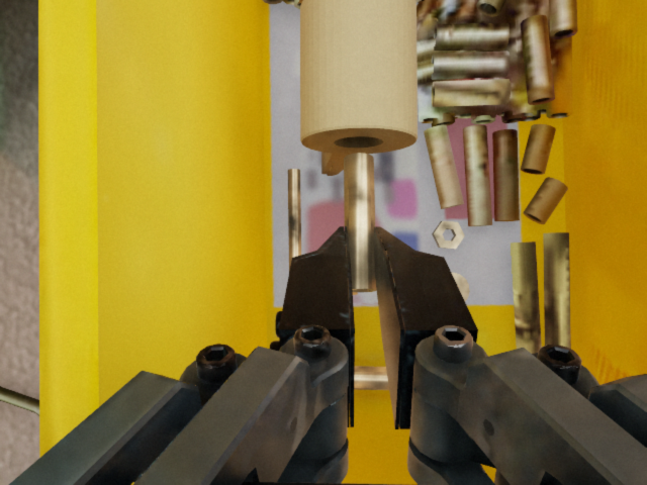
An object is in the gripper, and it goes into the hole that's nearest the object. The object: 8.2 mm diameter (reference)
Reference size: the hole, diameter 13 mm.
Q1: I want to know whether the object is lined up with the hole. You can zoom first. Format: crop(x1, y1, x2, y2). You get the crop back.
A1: crop(290, 100, 480, 290)
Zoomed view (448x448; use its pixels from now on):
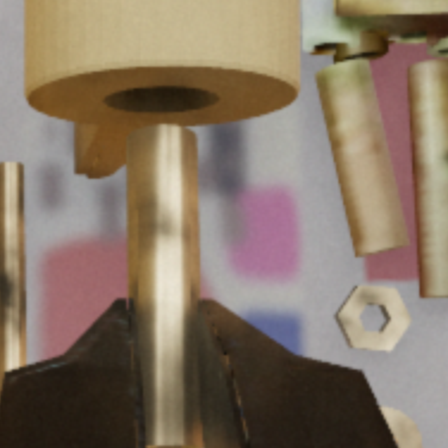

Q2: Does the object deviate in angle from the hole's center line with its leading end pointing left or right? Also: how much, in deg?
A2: Left, 0.6°

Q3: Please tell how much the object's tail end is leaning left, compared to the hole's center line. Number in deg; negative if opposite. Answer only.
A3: -0.6

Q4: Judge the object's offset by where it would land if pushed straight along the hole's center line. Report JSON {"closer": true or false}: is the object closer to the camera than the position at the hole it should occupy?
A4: {"closer": false}

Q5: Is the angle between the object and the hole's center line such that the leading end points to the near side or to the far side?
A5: Far side

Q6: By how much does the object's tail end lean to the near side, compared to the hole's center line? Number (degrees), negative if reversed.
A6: +11.1
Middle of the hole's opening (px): (161,100)
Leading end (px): (161,138)
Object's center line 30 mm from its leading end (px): (165,387)
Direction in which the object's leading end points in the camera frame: [0.00, -0.98, 0.21]
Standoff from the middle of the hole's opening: 3.0 mm
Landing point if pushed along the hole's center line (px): (161,113)
